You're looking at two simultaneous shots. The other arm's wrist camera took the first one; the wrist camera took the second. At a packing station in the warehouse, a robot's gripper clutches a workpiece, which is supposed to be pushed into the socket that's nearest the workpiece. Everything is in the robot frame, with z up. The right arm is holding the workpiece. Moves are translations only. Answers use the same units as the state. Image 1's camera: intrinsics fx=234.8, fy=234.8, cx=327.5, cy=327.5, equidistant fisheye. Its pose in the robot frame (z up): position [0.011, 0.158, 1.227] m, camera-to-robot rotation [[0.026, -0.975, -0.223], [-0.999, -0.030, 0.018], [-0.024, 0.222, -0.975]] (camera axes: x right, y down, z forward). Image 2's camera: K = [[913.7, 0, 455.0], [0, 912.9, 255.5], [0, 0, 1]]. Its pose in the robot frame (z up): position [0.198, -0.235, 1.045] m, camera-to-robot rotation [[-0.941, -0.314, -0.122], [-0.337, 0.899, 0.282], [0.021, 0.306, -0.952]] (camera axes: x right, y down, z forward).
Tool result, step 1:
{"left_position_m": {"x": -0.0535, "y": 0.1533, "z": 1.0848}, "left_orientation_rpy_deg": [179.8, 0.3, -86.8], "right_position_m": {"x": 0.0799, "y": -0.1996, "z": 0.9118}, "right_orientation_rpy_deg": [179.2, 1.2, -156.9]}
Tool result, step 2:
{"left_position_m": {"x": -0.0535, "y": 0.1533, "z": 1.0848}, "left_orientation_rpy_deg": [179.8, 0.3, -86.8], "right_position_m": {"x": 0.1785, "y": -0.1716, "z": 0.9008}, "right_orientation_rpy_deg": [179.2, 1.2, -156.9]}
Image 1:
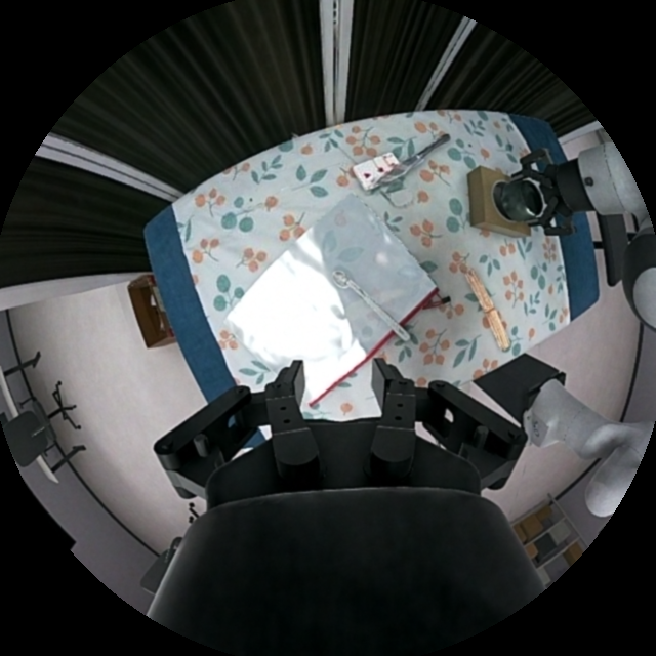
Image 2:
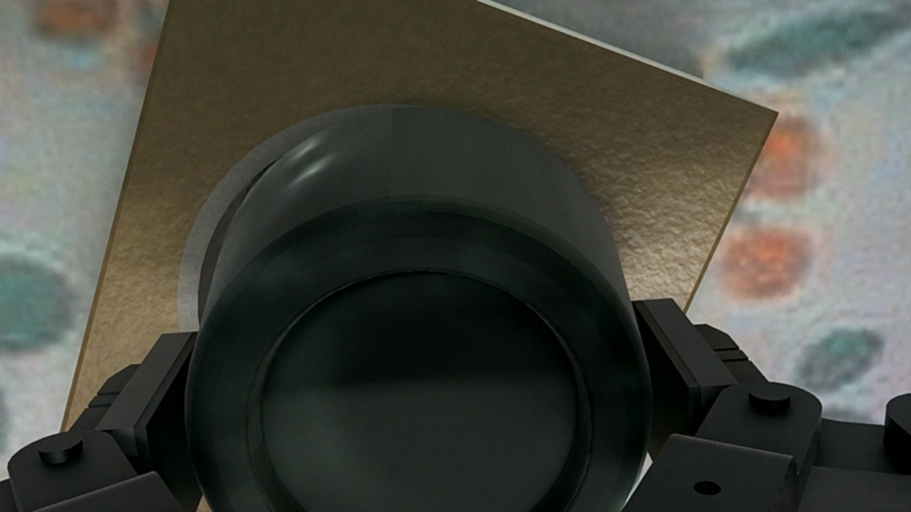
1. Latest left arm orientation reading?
[179.8, 0.3, -86.8]
